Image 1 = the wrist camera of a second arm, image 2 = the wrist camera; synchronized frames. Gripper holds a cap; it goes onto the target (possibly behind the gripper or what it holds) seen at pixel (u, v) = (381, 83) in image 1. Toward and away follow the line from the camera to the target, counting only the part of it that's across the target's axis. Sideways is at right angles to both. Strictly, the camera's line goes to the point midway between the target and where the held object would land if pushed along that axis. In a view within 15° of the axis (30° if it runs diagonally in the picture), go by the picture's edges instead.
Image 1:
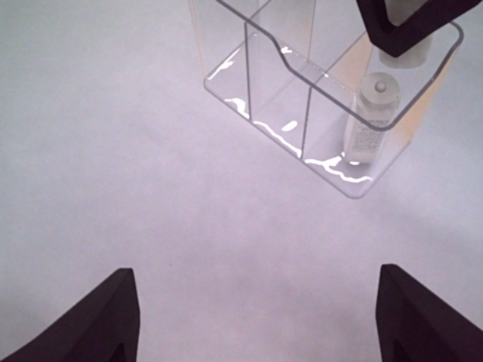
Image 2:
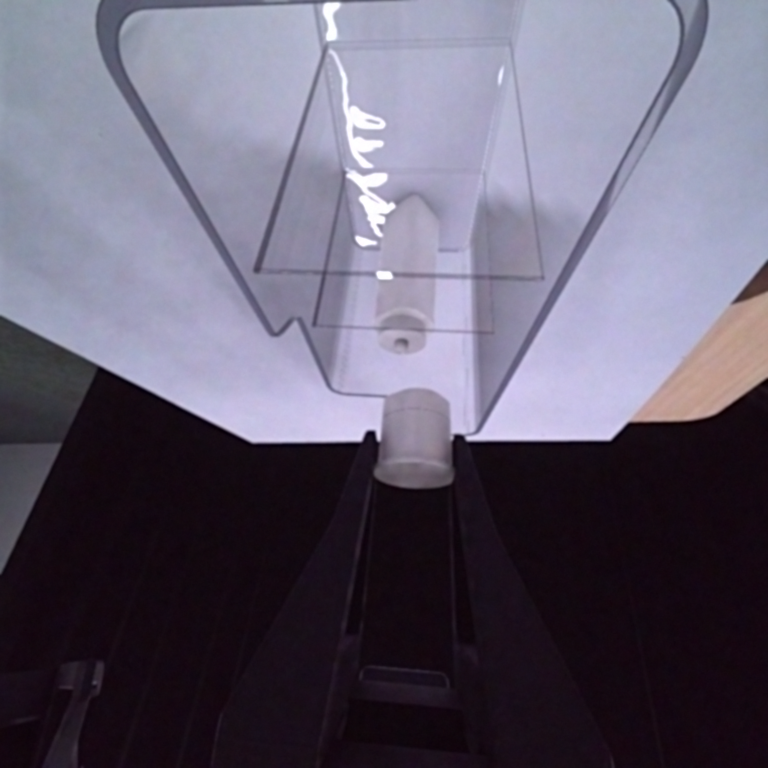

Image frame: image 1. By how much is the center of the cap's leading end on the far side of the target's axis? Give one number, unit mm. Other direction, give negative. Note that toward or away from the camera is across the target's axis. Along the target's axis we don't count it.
5.8

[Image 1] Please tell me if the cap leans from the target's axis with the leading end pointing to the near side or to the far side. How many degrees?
3° to the near side

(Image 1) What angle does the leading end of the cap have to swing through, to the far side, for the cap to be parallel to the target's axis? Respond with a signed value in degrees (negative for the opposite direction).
3

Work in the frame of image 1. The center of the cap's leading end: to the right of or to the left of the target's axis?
right

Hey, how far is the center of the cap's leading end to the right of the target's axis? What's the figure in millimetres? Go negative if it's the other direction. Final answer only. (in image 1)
4.0

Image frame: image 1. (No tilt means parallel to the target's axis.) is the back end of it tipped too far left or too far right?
left

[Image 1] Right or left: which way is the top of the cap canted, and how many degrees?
Left, 6 degrees
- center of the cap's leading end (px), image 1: (402, 49)
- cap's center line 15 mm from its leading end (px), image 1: (407, 26)
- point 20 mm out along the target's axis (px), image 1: (389, 59)
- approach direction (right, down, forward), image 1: [0.03, 0.40, 0.91]
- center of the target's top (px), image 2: (401, 350)
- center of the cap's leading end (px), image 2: (416, 405)
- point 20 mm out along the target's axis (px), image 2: (397, 398)
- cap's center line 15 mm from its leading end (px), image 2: (415, 444)
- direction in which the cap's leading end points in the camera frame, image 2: [0.07, -0.85, 0.53]
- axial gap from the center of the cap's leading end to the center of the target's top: 21.6 mm
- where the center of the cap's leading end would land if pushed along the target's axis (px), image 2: (418, 353)
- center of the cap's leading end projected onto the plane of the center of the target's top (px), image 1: (392, 76)
